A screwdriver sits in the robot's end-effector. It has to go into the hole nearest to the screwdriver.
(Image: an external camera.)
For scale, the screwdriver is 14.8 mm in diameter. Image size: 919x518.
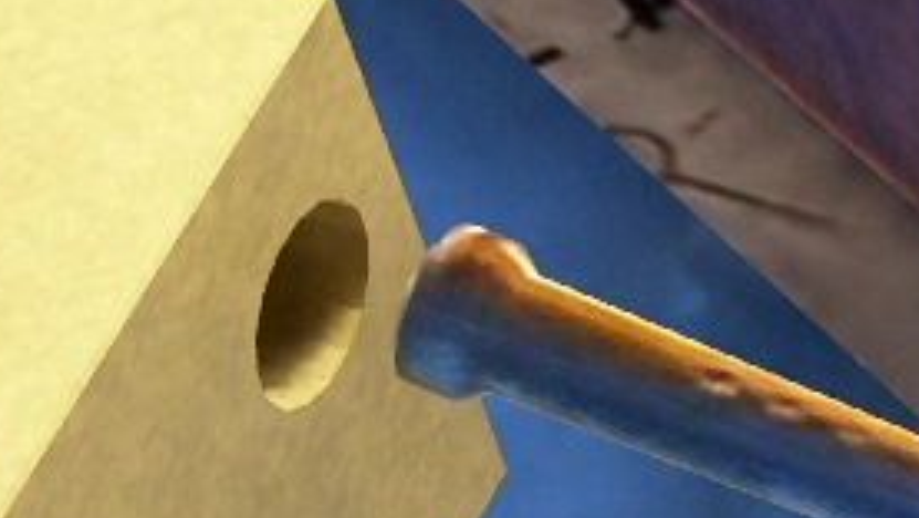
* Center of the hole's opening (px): [313, 303]
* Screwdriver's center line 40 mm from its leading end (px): [838, 465]
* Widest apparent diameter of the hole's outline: 221 px
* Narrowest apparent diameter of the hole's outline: 100 px
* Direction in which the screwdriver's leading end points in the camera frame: [-0.91, -0.35, 0.24]
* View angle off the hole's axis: 63.0°
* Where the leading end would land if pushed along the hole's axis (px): [345, 276]
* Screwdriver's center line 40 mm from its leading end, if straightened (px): [834, 412]
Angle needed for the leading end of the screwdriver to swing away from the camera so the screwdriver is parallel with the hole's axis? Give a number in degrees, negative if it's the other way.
8.7
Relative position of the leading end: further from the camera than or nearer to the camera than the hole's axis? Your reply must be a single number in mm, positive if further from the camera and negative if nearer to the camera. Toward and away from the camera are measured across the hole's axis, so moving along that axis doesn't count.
5
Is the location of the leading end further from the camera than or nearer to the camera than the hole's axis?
Further
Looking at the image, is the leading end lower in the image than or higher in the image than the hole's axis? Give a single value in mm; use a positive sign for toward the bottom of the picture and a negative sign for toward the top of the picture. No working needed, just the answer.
-3
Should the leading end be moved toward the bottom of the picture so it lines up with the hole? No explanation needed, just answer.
Yes
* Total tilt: 10.6°
